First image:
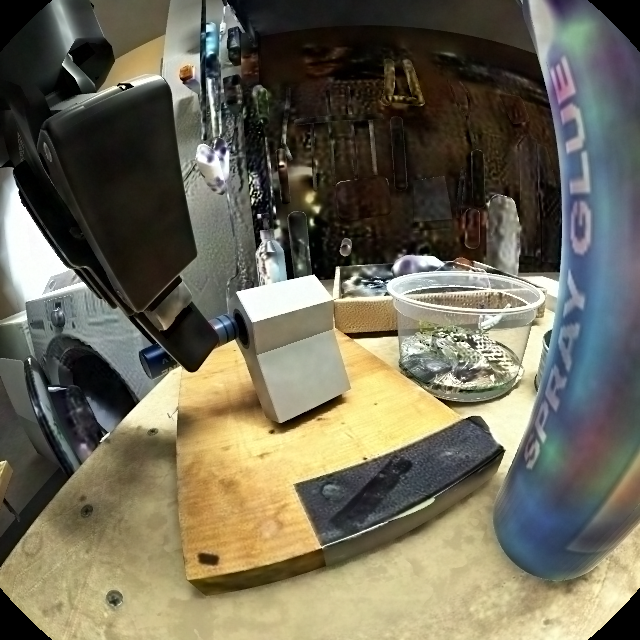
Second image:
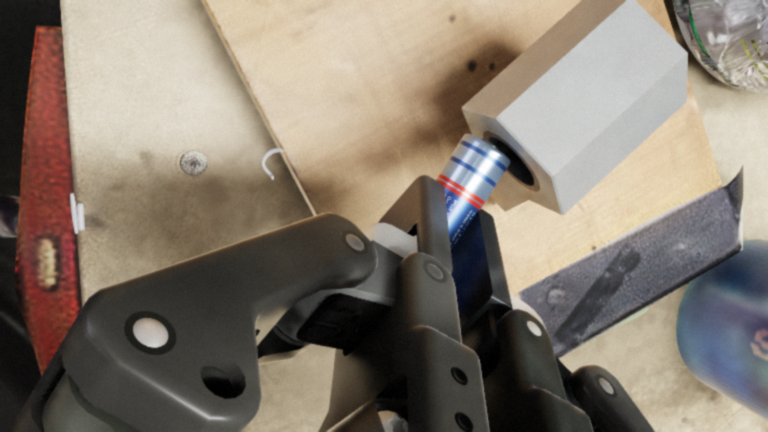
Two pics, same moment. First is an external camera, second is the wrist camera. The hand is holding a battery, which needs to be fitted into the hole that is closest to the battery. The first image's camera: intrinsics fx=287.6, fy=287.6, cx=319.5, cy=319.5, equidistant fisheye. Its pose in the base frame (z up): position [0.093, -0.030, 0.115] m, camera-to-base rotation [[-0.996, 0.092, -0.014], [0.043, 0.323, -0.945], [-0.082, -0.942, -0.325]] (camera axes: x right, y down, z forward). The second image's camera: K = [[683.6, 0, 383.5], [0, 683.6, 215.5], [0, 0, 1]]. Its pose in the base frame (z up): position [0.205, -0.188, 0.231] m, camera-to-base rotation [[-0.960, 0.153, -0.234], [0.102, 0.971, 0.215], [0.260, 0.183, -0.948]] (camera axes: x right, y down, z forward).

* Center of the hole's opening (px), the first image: [240, 329]
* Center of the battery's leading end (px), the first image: [232, 325]
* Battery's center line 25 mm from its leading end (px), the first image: [192, 343]
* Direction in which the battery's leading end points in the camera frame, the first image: [0.59, -0.33, 0.73]
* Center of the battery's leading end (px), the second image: [490, 143]
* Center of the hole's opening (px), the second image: [511, 161]
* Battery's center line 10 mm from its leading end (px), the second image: [469, 176]
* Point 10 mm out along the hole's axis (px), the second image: [482, 187]
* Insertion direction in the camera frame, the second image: [0.74, -0.67, 0.07]
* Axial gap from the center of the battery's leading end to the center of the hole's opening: 1.5 mm
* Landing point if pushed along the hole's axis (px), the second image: [495, 139]
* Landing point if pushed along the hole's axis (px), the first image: [235, 324]
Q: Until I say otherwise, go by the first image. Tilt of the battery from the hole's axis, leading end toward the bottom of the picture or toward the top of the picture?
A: Up
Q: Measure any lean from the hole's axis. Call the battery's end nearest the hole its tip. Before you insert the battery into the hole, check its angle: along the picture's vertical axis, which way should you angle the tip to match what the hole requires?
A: Down
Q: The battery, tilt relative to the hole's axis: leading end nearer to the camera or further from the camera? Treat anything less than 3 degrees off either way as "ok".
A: Further
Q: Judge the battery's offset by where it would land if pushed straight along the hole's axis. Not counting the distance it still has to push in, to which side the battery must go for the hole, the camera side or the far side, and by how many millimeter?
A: To the camera side, 7.1 mm.
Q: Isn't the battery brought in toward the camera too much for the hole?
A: No
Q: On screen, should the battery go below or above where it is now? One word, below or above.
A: below
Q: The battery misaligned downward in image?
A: No
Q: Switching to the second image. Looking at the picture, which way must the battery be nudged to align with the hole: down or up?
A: Down
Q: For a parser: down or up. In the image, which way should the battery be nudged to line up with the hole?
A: down
